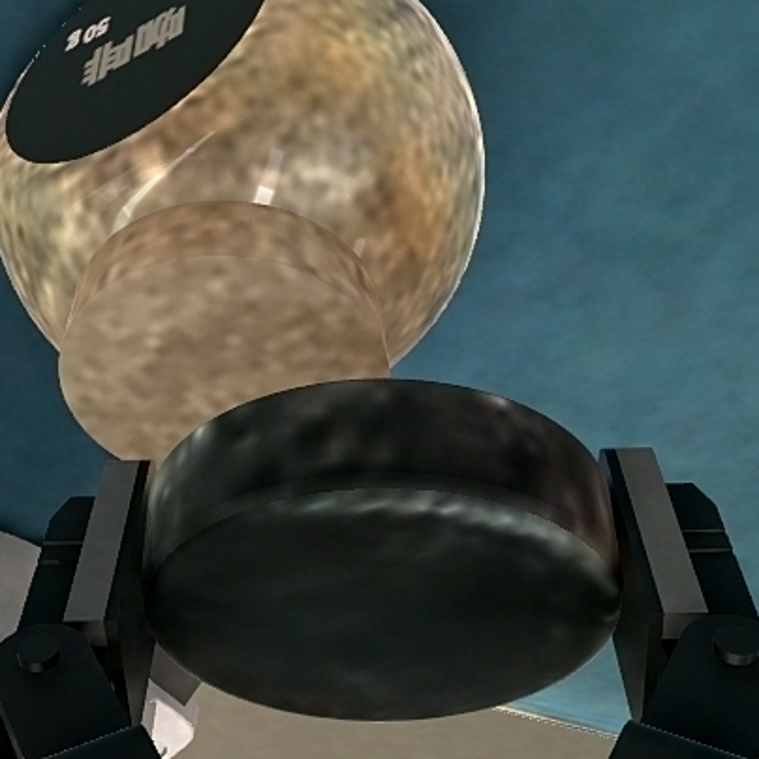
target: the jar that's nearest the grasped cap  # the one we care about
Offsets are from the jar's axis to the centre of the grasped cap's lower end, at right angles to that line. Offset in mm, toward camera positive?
7.3 mm
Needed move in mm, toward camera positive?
-7.3 mm
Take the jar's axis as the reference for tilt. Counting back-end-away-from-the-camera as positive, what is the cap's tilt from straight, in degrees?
6 degrees
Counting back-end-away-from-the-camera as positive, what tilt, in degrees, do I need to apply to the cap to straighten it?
-6 degrees
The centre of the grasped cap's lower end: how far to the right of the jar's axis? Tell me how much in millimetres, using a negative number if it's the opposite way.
23.2
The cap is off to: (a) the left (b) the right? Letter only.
b
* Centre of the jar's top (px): (223,381)
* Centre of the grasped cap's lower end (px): (375,517)
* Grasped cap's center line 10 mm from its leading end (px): (377,579)
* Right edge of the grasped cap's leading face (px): (606,521)
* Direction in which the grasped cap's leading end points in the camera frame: [0.04, -0.76, 0.65]
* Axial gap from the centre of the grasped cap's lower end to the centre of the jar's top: 33.6 mm
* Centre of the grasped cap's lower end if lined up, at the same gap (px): (213,546)
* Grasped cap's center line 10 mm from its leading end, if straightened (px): (378,575)
